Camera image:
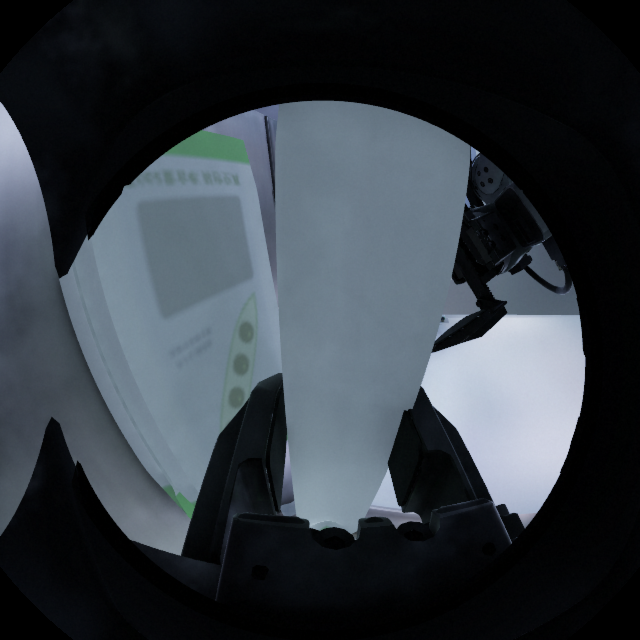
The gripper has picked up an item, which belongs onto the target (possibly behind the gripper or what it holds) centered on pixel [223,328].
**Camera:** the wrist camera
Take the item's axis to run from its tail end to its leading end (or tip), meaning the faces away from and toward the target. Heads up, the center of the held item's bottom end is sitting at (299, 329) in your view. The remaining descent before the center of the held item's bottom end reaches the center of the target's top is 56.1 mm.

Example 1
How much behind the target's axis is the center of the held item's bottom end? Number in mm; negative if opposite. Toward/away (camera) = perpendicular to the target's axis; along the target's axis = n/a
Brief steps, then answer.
Leading end at (299, 329), target at (223, 328)
Gap along the axis ≈ 56.1 mm
Pushed straight on, it lands at (215, 328)
Its miss has a component of 8.2 px toward the viewer
Scale that way ≈ 1.13 px/mm
Offset = 8.2 / 1.13 = 7.3 mm
Final answer: -7.3

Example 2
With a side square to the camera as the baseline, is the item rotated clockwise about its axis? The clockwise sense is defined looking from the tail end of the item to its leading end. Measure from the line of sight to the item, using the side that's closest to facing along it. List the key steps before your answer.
Across its leading end, its midline runs from (301, 120) to (302, 441)
Square to the camera, that would run from (306, 161) to (297, 498)
So it's rolled about 33° anticlockwise
Final answer: no

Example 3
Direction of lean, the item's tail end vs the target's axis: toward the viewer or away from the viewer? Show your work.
If it were straight, the item would be seen about 63° from end-on
It's seen about 87° from end-on
Its tail end leans 87 - 63 = 24° away from the viewer, so its leading end points toward the viewer
Final answer: away

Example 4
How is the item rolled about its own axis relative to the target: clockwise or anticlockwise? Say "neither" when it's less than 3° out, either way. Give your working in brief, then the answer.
Across its leading end, its midline runs from (301, 120) to (302, 441)
Matched to the target, that would run from (303, 128) to (301, 457)
So it's rolled about 9° anticlockwise
Final answer: anticlockwise

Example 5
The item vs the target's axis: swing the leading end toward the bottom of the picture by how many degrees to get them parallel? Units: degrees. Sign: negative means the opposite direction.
+1

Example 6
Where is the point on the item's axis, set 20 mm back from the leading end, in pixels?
(341, 330)

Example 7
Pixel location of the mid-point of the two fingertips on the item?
(334, 380)

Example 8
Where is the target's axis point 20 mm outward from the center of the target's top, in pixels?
(249, 329)

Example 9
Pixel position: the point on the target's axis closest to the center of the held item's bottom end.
(306, 330)

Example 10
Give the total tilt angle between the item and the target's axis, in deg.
24
